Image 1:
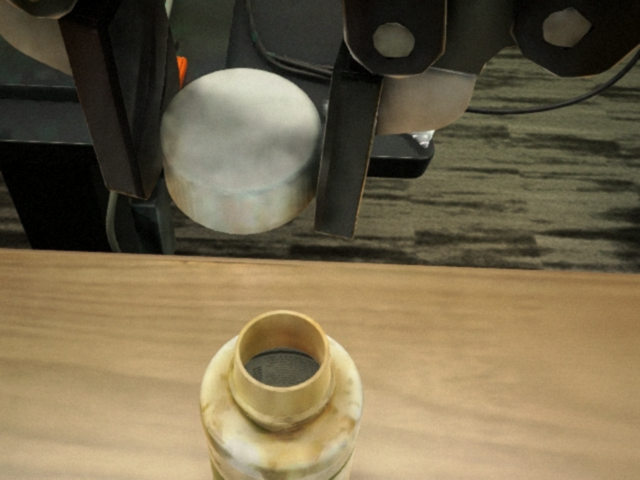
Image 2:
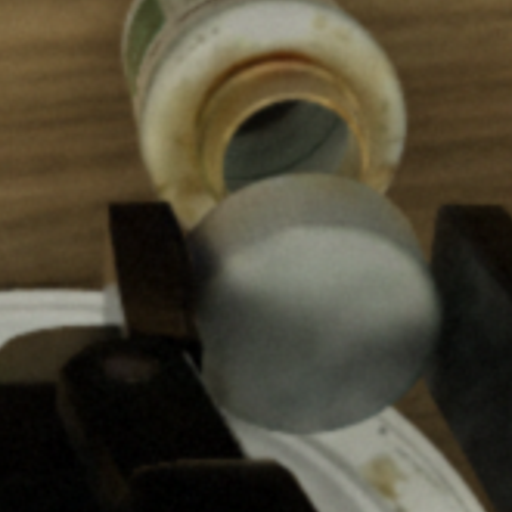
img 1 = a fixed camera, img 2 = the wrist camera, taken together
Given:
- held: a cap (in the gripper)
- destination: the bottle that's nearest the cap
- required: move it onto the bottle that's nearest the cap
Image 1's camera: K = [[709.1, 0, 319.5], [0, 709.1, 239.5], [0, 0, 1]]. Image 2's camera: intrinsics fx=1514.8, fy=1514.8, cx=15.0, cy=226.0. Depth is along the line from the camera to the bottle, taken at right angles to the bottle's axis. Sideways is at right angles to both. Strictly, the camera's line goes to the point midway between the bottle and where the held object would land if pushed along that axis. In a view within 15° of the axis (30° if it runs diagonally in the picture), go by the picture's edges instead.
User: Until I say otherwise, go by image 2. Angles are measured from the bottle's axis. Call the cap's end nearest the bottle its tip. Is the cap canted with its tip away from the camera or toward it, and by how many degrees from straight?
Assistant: Tip toward the camera, 11°
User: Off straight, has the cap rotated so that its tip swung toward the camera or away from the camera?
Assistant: Toward the camera
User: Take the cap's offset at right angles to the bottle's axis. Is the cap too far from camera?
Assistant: No
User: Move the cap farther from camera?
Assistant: Yes
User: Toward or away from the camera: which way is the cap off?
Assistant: Toward the camera
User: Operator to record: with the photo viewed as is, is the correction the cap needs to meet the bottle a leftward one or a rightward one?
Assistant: Rightward
